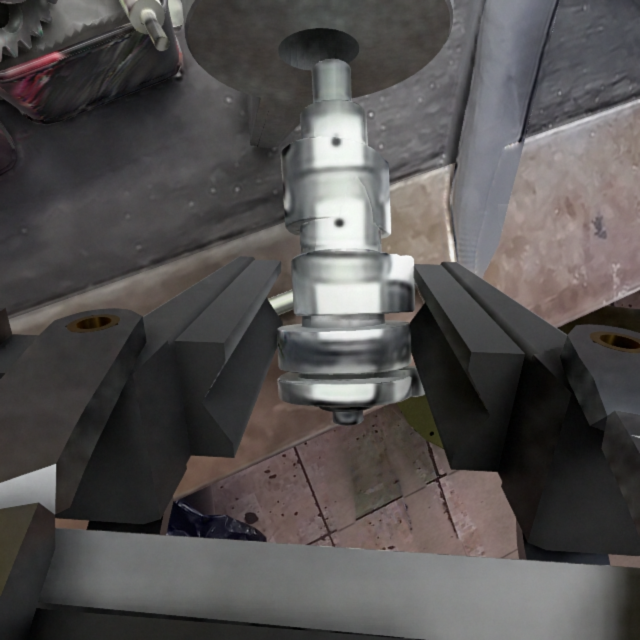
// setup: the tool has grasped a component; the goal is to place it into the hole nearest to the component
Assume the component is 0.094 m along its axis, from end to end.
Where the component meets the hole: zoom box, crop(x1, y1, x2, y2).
crop(140, 0, 510, 370)
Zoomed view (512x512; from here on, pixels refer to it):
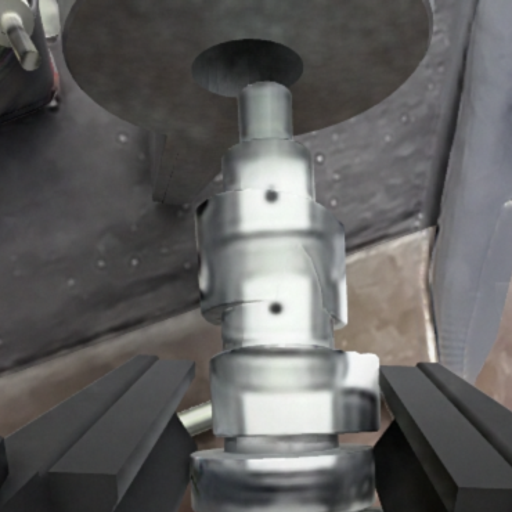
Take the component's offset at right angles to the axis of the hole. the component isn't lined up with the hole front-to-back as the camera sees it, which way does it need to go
forward, toward the camera
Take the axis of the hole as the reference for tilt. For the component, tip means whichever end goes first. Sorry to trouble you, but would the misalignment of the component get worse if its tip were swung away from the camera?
Yes
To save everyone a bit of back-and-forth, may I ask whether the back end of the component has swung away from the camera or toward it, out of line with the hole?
Toward
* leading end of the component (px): (264, 95)
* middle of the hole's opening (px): (247, 71)
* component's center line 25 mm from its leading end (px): (269, 233)
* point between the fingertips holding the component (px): (283, 414)
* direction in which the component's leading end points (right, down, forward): [-0.04, -1.00, -0.07]
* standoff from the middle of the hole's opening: 1.6 mm
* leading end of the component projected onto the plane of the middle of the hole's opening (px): (264, 86)
